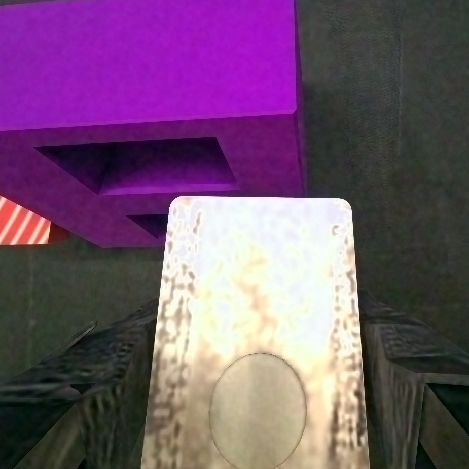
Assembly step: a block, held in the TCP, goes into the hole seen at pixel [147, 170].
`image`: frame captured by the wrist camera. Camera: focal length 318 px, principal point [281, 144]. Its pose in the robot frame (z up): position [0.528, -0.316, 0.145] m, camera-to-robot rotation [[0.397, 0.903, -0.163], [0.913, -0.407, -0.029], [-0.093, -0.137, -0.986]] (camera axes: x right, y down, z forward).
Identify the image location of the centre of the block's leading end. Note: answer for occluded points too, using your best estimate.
[262, 204]
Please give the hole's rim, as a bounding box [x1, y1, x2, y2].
[32, 136, 240, 195]
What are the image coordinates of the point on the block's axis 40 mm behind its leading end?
[256, 414]
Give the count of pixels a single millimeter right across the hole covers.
4.8
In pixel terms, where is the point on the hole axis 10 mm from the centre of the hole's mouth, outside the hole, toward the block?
[135, 213]
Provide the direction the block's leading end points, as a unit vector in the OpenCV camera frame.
[0.01, -0.95, 0.33]
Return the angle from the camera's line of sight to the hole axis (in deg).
63.2°
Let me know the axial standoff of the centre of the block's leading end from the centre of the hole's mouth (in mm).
4.4 mm
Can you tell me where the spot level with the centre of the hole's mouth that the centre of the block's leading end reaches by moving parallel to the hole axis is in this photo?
[262, 187]
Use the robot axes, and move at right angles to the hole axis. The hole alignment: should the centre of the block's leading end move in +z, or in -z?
+z
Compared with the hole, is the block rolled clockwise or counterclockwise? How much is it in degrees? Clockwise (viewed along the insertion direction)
clockwise, 9.5°
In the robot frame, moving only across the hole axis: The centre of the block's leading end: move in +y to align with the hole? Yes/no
no
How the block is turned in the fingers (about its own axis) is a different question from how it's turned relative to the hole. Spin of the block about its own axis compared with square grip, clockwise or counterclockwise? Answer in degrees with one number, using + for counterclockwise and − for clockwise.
-1.3
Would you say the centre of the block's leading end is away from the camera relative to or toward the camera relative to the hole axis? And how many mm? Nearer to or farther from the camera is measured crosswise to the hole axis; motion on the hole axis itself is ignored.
away, 1.3 mm
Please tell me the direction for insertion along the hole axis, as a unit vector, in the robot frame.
[-0.84, 0.33, -0.44]
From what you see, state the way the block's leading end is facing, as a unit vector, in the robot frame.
[-0.90, 0.38, -0.19]
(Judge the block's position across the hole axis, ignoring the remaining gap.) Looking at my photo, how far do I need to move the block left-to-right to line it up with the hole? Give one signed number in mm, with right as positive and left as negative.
-26.2 mm
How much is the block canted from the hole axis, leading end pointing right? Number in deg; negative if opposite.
-4.0
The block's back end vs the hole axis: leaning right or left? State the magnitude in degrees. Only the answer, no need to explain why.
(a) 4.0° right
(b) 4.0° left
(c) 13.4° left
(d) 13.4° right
a
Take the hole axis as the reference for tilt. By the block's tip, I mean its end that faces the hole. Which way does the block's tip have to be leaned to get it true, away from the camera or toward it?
Away
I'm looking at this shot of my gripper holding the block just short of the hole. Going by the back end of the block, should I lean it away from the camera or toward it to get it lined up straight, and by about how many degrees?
Toward the camera, 14.6°
